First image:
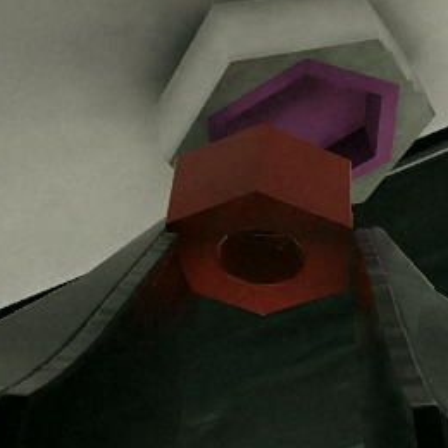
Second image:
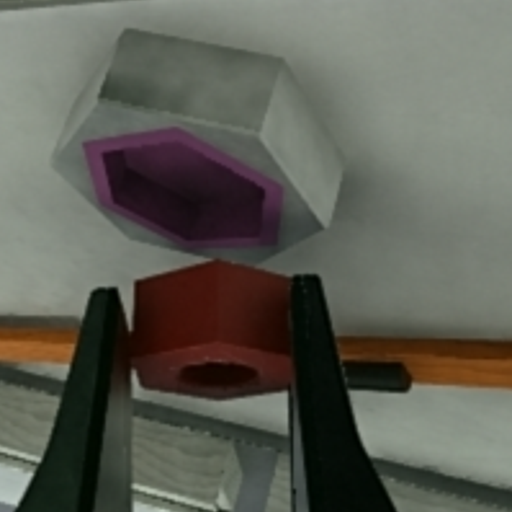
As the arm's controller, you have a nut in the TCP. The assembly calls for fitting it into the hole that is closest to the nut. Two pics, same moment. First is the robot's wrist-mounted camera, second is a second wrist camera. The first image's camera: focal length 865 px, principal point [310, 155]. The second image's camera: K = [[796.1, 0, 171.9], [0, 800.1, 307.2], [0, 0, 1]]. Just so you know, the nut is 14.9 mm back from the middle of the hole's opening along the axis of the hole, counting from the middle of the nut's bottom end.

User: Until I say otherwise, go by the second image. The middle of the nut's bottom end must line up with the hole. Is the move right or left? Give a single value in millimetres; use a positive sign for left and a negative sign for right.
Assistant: +11

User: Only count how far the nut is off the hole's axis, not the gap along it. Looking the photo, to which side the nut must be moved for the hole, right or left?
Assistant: Left

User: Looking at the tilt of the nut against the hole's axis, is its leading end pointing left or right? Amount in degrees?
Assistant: Left, 15 degrees

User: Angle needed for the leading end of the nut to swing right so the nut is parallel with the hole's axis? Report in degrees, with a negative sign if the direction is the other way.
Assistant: +15

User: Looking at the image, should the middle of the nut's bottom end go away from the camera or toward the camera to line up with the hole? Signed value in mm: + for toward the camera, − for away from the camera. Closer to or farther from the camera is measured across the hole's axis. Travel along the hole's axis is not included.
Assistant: +4

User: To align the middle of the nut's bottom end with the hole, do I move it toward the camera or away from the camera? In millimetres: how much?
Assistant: Toward, 4 mm
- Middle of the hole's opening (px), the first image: [304, 139]
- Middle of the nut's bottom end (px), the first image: [264, 190]
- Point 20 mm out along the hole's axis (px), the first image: [332, 223]
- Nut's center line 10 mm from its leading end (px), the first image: [261, 238]
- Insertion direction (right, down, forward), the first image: [-0.24, -0.72, 0.65]
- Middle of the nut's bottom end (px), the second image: [219, 298]
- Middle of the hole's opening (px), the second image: [183, 196]
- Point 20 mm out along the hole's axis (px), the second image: [149, 296]
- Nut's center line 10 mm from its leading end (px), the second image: [218, 353]
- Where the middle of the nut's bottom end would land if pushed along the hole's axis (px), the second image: [240, 225]
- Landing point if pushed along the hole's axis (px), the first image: [247, 128]

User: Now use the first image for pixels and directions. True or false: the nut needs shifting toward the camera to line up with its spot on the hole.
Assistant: False

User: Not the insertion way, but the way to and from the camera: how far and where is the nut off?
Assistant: 8 mm too close to the camera

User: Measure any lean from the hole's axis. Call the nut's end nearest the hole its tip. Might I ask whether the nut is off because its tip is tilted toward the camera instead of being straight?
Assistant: No

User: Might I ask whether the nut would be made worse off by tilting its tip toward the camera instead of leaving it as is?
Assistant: No
